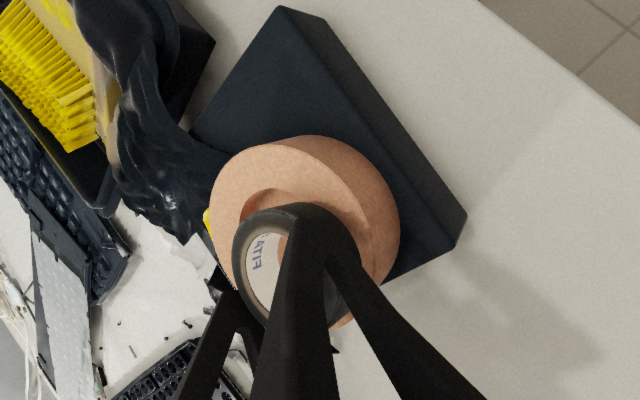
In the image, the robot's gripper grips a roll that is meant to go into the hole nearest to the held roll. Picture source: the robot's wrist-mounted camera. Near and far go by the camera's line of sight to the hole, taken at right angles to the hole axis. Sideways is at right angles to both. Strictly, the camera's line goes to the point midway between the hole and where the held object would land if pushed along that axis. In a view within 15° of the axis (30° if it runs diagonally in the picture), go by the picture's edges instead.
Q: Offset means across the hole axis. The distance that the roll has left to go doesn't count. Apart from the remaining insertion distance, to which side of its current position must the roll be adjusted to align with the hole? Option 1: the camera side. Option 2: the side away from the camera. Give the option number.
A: 2
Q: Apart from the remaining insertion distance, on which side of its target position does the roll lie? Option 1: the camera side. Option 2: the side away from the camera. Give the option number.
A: 1
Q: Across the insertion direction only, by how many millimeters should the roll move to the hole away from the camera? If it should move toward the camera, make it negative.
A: +14.9 mm
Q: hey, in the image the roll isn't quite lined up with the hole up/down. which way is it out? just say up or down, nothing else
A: down
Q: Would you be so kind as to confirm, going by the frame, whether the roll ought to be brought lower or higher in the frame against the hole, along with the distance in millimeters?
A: Higher, 13.6 mm
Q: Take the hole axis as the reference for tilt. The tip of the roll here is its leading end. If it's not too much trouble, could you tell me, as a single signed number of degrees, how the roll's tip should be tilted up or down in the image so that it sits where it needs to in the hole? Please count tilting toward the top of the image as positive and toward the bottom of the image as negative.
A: +8°
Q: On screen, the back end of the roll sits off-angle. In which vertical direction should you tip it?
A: Down
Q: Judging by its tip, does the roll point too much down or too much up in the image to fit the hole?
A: down
